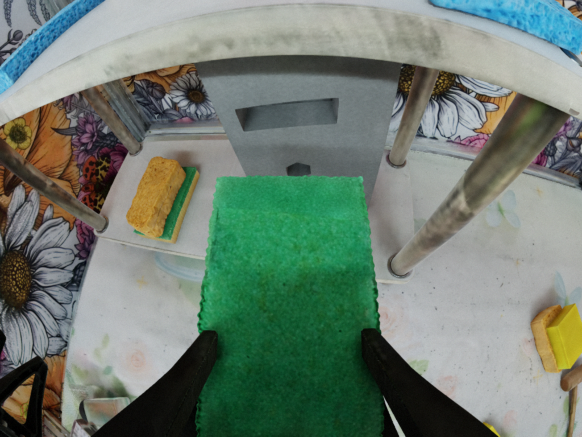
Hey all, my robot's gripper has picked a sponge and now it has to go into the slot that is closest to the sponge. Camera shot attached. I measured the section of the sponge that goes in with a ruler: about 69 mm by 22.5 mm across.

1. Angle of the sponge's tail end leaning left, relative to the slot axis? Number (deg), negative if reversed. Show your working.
Leading end at (289,187)
50 mm back along its center line: (288,289)
If it were straight, that would be at (290,290)
The difference has a component of 2.1 px left
At about 2.41 px/mm, that's 2.1 / 2.41 = 0.9 mm
Its tail end leans asin(0.9 / 50) = 1° that way, so its leading end points right
So: 1
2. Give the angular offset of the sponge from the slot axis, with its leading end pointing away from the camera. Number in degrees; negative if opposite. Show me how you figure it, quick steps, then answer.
If it were straight, the sponge would be seen about 58° from end-on
It's seen about 56° from end-on
Its tail end leans 58 - 56 = 2° towards the camera, so its leading end points away from the camera
So: 2
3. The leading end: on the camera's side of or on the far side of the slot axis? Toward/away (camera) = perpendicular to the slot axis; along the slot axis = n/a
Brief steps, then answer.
Leading end at (289,187), slot at (288,115)
Gap along the axis ≈ 72.1 mm
Pushed straight in, it lands at (287,95)
Its miss has a component of 20.0 px towards the camera
Scale that way ≈ 1.09 px/mm
Offset = 20.0 / 1.09 = 18.3 mm
So: camera's side
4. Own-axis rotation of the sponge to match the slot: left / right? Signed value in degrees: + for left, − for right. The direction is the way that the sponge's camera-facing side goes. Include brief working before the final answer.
Across its leading end, its midline runs from (221,188) to (357,188)
Matched to the slot, that would run from (223,192) to (358,183)
So it's rolled about 7° right
So: 7
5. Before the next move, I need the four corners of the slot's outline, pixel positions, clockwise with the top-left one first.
(234,109), (338,97), (338,123), (243,133)
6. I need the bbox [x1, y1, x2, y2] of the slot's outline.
[234, 97, 338, 133]
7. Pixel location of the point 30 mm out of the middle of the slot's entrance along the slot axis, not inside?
(288,147)
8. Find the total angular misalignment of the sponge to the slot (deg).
2
